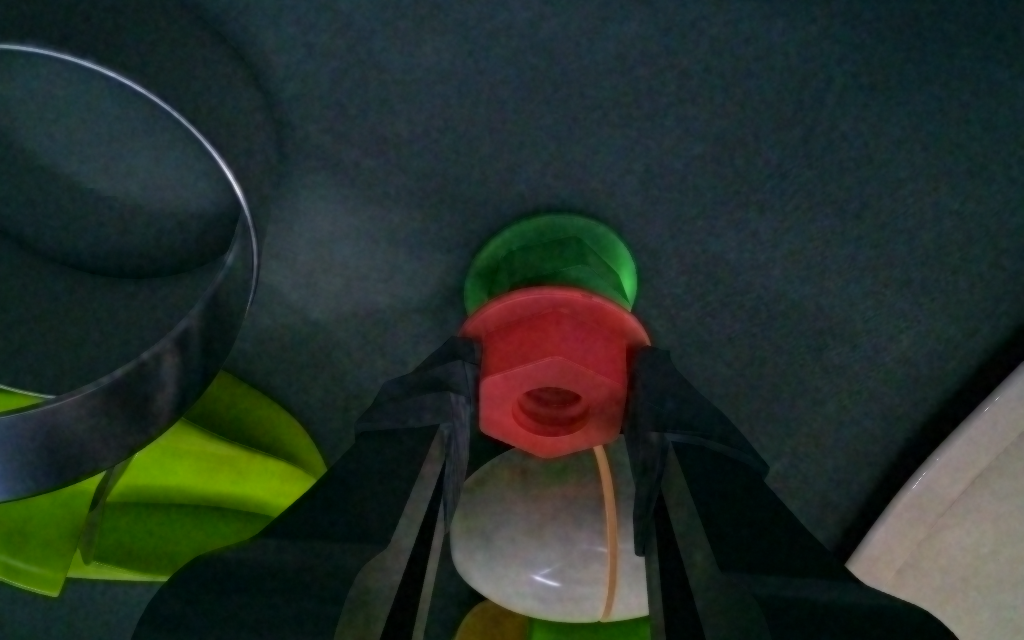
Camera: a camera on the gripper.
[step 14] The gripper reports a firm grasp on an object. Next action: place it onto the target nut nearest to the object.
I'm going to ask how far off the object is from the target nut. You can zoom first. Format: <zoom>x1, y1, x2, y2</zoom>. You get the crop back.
<zoom>350, 200, 660, 510</zoom>
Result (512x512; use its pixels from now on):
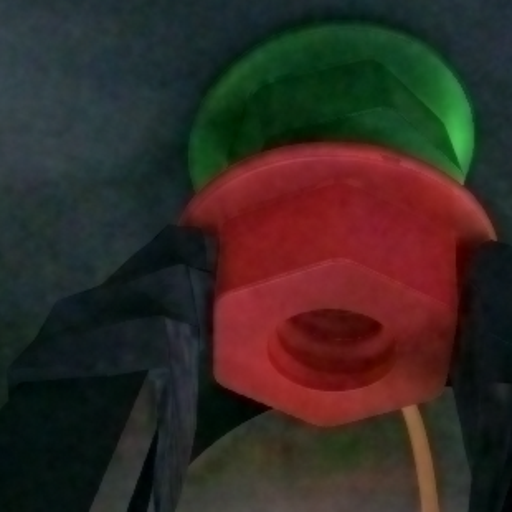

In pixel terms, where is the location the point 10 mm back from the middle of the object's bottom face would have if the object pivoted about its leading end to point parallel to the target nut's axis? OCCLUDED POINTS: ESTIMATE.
(350, 314)

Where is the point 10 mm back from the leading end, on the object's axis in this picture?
(332, 327)

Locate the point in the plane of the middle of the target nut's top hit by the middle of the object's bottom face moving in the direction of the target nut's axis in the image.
(322, 203)

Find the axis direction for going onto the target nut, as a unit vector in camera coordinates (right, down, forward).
[-0.11, -0.58, 0.81]

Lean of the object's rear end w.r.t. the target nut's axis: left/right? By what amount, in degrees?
left, 12°

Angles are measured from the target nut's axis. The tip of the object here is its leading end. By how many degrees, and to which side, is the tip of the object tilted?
12° to the right

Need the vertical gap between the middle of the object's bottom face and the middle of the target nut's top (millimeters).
9.3 mm

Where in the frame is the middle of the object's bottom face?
(335, 254)

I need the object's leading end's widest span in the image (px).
324 px

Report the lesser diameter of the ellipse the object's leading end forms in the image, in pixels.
218 px

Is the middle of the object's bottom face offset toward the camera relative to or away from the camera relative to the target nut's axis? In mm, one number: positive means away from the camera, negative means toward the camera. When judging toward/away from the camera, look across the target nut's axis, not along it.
-1.5

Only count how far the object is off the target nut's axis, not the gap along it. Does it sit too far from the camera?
No.

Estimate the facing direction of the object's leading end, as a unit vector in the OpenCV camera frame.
[0.06, -0.71, 0.70]

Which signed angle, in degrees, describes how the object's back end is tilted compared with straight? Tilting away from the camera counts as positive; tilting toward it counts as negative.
+8°

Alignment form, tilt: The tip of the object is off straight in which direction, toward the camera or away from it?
The tip is off straight by 8° toward the camera.

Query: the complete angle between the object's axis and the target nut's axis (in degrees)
14°
